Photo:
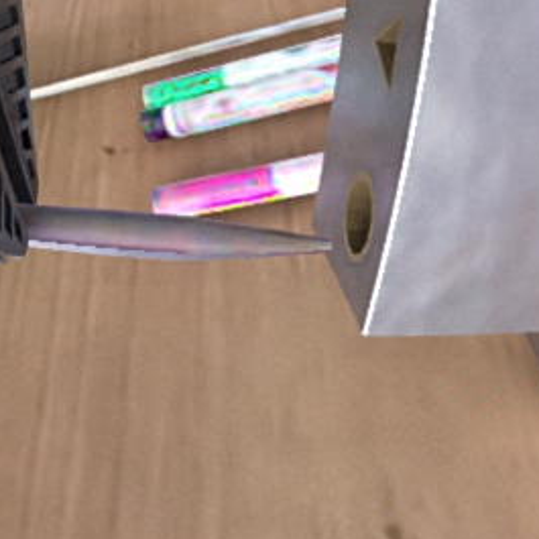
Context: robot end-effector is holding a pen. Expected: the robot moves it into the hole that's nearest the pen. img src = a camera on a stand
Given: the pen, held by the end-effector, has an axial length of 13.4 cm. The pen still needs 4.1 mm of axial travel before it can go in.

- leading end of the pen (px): (329,245)
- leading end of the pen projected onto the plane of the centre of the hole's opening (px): (355,246)
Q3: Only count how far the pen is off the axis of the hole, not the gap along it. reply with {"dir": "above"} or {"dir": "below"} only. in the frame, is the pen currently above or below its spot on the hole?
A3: {"dir": "below"}
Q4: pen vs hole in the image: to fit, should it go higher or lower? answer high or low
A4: high
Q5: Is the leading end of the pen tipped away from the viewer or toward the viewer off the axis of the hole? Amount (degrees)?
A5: 0 deg
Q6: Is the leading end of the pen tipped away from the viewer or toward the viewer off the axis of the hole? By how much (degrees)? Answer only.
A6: 0 deg
